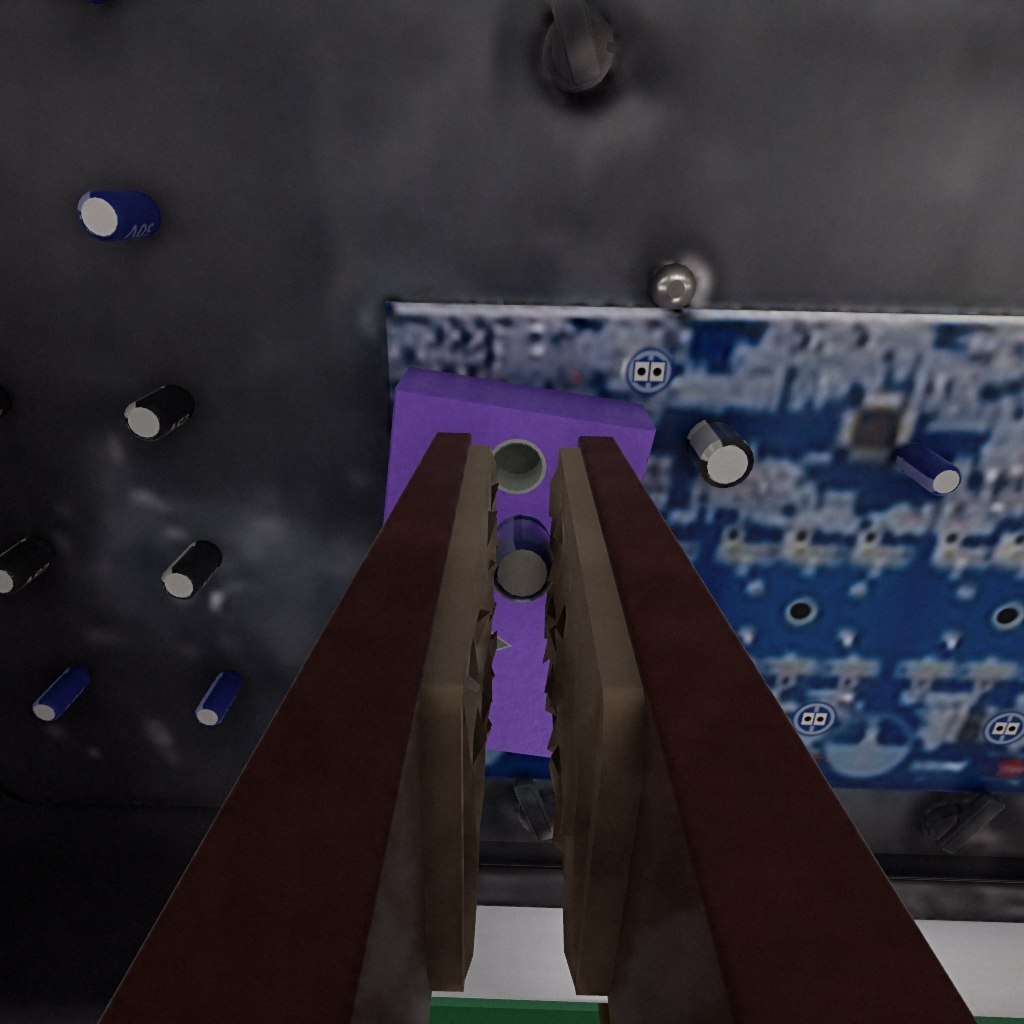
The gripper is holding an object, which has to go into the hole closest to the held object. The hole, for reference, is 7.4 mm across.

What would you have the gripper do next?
Tilt the object's tail end 11° farther from the camera, pivoting on its leading end. Move the object 1 mm left and 2 mm farther from the camera. Then slide it straight in.
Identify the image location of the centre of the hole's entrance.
[516, 467]
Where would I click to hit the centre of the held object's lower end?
[521, 540]
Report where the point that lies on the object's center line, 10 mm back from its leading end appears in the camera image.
[522, 570]
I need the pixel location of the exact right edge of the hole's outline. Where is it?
[542, 467]
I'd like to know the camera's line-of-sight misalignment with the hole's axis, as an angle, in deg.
21°
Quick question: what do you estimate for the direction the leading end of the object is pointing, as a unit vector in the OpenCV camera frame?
[0.00, -0.24, 0.97]
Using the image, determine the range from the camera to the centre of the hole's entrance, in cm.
10.0 cm
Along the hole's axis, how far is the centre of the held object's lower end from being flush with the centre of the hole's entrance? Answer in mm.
26 mm
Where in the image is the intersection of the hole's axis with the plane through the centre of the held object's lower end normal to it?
[513, 554]
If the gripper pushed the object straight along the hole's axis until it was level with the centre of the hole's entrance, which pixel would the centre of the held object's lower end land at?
[522, 456]
